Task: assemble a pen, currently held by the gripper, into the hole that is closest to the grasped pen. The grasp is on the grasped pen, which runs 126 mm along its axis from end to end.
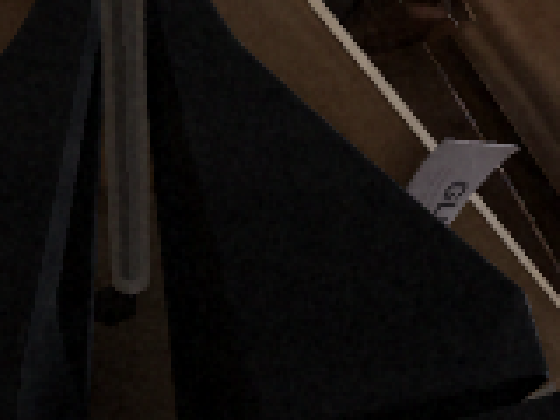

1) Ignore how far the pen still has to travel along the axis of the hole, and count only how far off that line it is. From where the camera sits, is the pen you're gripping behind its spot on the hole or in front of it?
Behind
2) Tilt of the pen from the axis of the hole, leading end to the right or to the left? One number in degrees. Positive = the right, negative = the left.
-1
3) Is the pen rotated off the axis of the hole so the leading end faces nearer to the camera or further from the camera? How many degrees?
0°
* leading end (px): (131, 282)
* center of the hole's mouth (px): (111, 305)
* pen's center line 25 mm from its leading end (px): (128, 193)
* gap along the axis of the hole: 1 mm
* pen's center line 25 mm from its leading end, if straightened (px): (126, 194)
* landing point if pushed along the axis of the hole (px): (131, 286)
